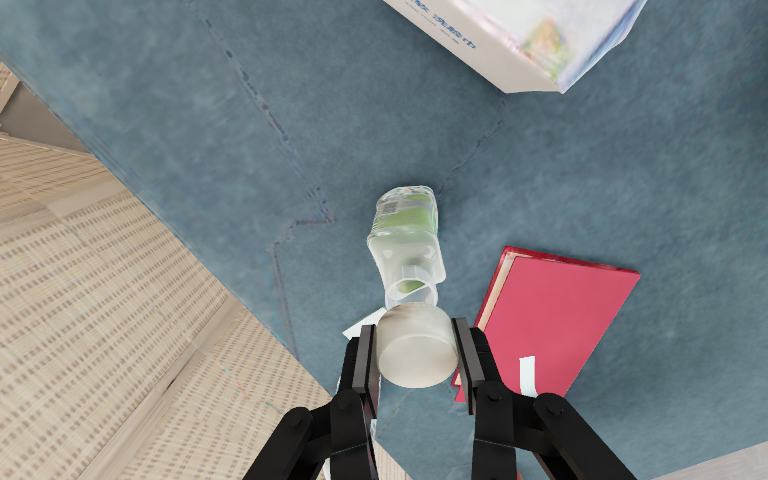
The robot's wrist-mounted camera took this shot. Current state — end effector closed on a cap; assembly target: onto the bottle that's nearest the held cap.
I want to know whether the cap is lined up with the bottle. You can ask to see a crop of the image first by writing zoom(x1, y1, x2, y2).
zoom(360, 260, 510, 410)
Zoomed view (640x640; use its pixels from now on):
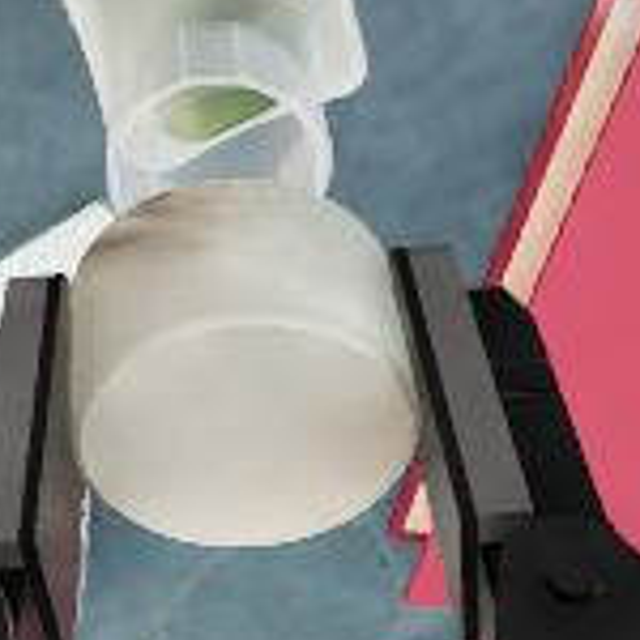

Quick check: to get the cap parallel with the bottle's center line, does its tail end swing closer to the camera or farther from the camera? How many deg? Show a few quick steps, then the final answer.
If it were straight, the cap would be seen about 40° from end-on
It's seen about 47° from end-on
Its tail end leans 47 - 40 = 7° farther from the camera, so its leading end points closer to the camera
=> 7° closer

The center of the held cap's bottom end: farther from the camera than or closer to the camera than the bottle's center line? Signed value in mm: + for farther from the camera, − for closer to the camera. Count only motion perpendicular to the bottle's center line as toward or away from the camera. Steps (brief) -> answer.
Leading end at [230, 302], bottle at [217, 170]
Gap along the axis ≈ 36.8 mm
Pushed straight on, it lands at [212, 133]
Its miss has a component of 37.6 px closer to the camera
Scale that way ≈ 5.77 px/mm
Offset = 37.6 / 5.77 = 6.5 mm
=> -6.5
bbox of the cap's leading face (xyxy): [69, 179, 391, 410]
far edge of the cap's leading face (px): [242, 410]
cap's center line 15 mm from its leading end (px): [241, 404]
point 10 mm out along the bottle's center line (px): [221, 211]
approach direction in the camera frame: [0.02, -0.40, 0.92]
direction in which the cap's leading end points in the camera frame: [0.00, -0.50, 0.86]
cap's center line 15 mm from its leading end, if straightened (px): [240, 393]
